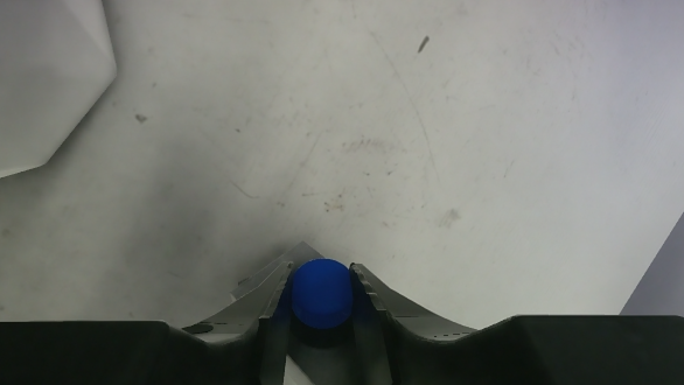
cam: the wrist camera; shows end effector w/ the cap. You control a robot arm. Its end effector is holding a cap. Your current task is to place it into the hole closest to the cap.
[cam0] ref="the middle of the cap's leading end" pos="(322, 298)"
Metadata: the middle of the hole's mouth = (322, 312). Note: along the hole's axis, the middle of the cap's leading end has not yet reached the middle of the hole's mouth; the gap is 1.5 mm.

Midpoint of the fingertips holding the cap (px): (323, 258)
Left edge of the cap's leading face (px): (291, 297)
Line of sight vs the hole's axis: 30 degrees
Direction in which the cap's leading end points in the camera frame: [-0.02, 0.75, 0.66]
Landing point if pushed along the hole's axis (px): (322, 299)
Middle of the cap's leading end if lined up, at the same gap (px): (322, 311)

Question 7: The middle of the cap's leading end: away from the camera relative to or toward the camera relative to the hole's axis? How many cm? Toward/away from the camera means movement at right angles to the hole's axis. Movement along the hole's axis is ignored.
Away, 0.7 cm
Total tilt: 1 degree
